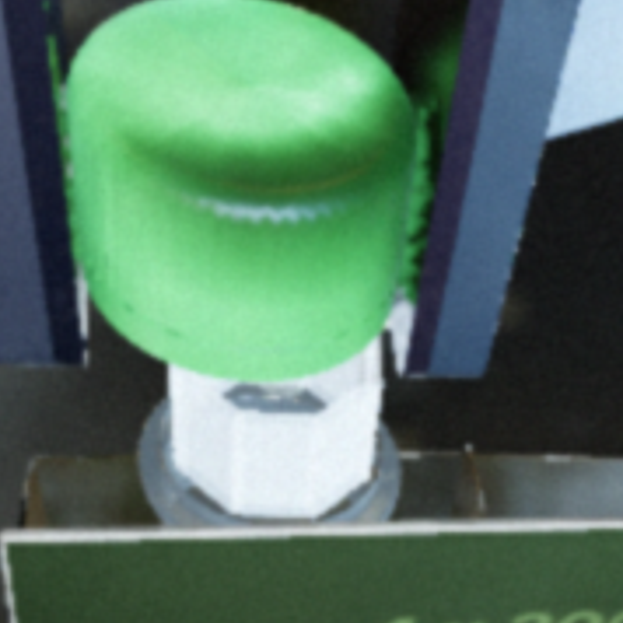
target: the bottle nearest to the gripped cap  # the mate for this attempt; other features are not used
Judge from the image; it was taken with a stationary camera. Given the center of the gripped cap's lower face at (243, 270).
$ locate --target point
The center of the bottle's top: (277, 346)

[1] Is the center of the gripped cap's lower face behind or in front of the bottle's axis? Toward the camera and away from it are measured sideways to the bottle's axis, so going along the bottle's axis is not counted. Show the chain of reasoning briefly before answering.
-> Lower end at (243, 270), bottle at (277, 346)
Gap along the axis ≈ 10.6 mm
Pushed straight on, it lands at (241, 363)
Its miss has a component of 20.2 px toward the viewer
Scale that way ≈ 7.81 px/mm
Offset = 20.2 / 7.81 = 2.6 mm
Final answer: In front
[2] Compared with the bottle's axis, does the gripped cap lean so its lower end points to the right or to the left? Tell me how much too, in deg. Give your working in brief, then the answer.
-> Lower end at (243, 270)
10 mm back along its center line: (246, 169)
If it were straight, that would be at (245, 168)
The difference has a component of 1.0 px to the right
At about 13.29 px/mm, that's 1.0 / 13.29 = 0.1 mm
Its tail end leans asin(0.1 / 10) = 1° that way, so its lower end points to the left
Final answer: 1 deg left
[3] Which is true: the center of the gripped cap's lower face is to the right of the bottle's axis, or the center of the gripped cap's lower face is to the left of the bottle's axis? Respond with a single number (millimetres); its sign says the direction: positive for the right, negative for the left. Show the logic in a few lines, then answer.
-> Lower end at (243, 270), bottle at (277, 346)
Gap along the axis ≈ 10.6 mm
Pushed straight on, it lands at (241, 363)
Its miss has a component of 35.8 px to the left
Scale that way ≈ 11.14 px/mm
Offset = 35.8 / 11.14 = 3.2 mm
Final answer: -3.2
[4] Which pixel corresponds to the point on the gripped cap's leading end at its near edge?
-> (237, 383)
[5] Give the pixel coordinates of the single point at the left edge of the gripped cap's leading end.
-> (82, 251)
